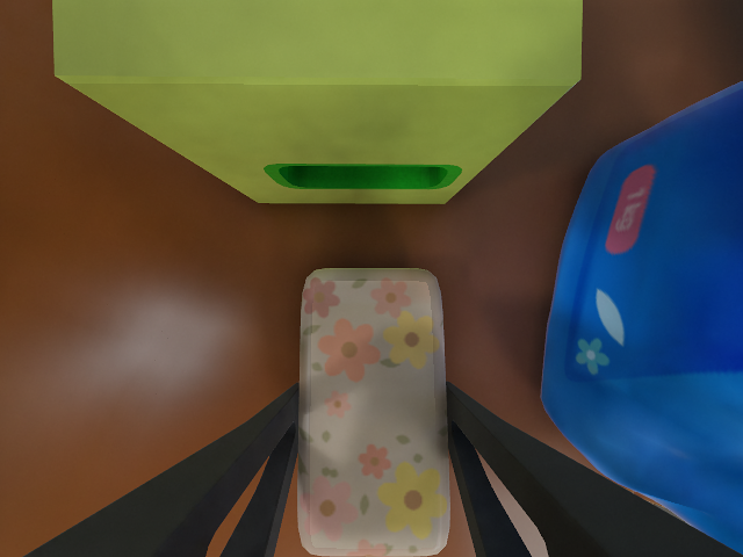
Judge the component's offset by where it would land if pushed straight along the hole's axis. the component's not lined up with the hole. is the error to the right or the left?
to the right

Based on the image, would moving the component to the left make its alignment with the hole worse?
No

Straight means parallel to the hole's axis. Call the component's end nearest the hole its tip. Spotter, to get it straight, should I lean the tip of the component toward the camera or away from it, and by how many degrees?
Toward the camera, 7°

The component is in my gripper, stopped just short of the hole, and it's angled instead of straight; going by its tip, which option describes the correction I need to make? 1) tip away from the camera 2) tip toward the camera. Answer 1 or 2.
2

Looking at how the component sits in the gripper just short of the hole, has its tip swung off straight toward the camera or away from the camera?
Its tip has swung 7° away from the camera.

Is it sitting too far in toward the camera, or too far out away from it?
Too far out away from it
